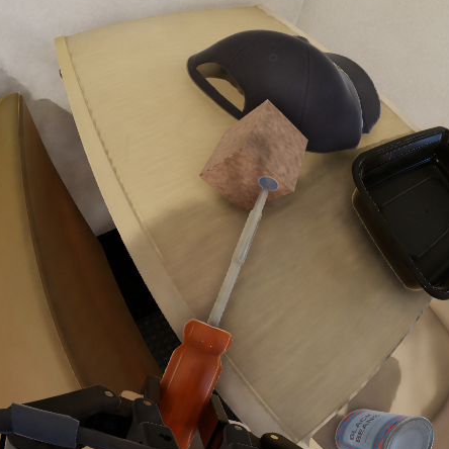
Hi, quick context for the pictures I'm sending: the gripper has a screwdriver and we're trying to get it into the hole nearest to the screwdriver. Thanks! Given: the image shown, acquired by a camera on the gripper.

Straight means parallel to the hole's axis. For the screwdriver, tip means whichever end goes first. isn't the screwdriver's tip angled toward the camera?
yes
